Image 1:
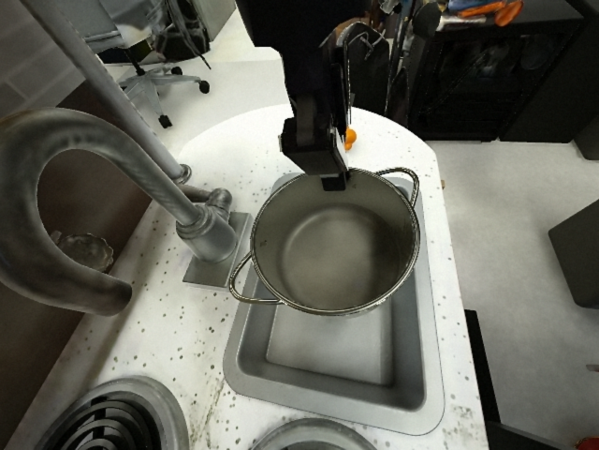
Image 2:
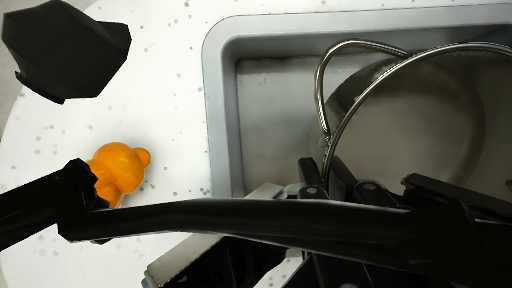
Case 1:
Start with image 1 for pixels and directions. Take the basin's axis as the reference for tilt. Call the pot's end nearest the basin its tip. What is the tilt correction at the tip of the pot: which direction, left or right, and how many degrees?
Left, 7°
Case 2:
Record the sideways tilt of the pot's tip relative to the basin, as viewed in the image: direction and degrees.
Right, 7°
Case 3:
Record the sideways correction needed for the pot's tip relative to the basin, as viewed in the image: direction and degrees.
Left, 7°
